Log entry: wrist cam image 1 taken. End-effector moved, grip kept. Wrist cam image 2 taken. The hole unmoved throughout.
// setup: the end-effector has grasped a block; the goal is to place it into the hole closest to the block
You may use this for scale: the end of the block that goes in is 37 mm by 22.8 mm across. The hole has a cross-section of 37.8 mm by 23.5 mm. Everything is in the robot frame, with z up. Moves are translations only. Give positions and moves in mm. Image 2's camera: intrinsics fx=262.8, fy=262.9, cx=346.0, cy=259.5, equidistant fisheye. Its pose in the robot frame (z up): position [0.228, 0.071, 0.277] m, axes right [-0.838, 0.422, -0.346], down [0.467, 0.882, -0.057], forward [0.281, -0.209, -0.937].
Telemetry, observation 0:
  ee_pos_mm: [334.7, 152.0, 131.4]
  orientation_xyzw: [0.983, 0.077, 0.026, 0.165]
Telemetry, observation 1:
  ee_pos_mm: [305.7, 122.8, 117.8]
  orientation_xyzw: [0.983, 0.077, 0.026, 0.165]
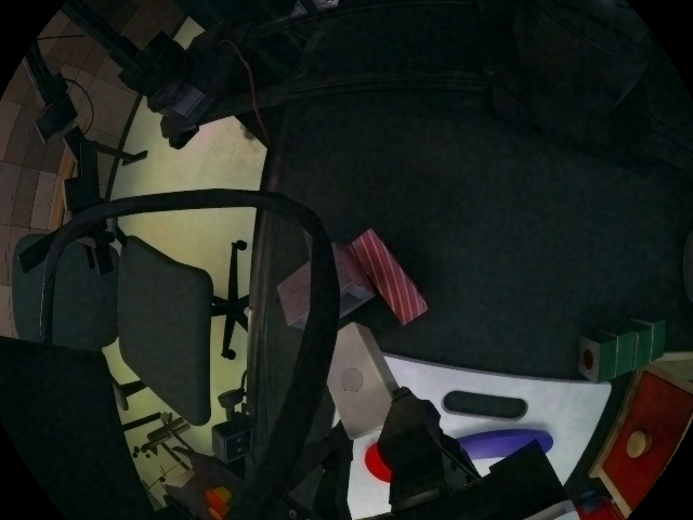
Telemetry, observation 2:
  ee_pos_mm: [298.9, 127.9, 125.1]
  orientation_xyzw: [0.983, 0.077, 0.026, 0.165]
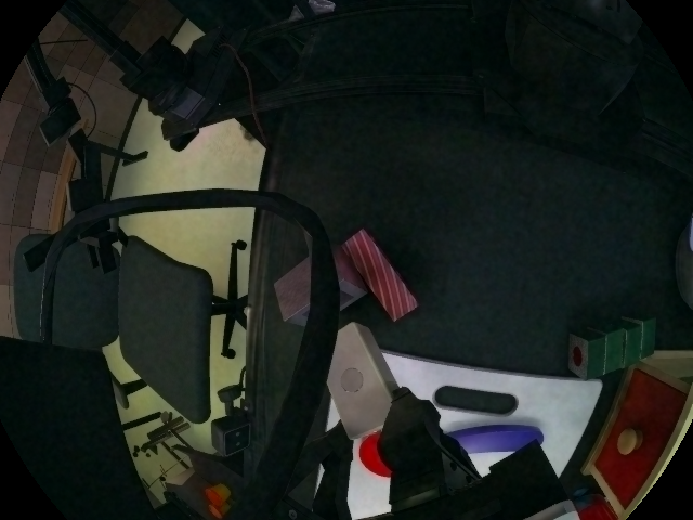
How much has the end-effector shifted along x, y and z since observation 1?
[-6.8, 5.1, 7.3]
